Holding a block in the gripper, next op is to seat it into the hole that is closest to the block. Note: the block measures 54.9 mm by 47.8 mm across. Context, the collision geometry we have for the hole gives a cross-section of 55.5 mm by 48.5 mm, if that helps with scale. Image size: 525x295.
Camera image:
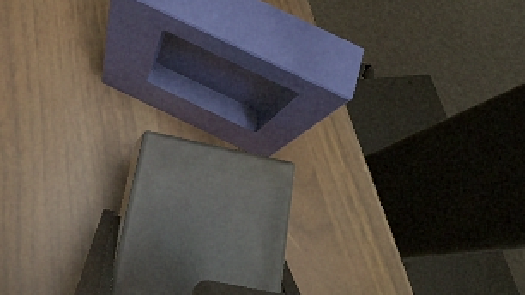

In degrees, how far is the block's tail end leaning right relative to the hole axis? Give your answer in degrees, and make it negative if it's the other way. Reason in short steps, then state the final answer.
Leading end at [207, 149]
50 mm back along its center line: [183, 288]
If it were straight, that would be at [155, 281]
The difference has a component of 30.1 px right
At about 2.89 px/mm, that's 30.1 / 2.89 = 10.4 mm
Its tail end leans asin(10.4 / 50) = 12° that way, so its leading end points left
Final answer: 12

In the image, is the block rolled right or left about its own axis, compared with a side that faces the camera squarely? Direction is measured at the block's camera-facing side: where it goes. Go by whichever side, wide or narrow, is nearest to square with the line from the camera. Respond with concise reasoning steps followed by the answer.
Across its leading end, its midline runs from [139, 135] to [273, 164]
Square to the camera, that would run from [140, 136] to [277, 163]
So it's rolled about 11° right
Final answer: right

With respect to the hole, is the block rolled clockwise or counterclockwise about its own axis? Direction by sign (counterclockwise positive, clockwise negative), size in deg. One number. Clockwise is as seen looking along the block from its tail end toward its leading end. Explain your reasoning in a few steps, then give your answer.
Across its leading end, its midline runs from [139, 135] to [273, 164]
Matched to the hole, that would run from [139, 135] to [274, 164]
So it's rolled about 2° clockwise
Final answer: -2

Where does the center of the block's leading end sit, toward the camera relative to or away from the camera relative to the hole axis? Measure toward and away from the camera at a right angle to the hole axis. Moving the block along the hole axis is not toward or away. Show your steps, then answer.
Leading end at [207, 149], hole at [214, 86]
Gap along the axis ≈ 24.5 mm
Pushed straight in, it lands at [228, 97]
Its miss has a component of 4.7 px away from the camera
Scale that way ≈ 1.08 px/mm
Offset = 4.7 / 1.08 = 4.4 mm
Final answer: away

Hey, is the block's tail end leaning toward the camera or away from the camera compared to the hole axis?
away

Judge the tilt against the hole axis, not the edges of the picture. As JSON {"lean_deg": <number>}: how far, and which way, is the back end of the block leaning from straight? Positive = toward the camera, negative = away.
{"lean_deg": -14}

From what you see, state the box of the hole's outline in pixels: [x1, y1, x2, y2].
[146, 29, 299, 133]

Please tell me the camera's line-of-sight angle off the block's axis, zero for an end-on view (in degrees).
85°

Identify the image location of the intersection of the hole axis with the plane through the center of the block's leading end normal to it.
[192, 138]
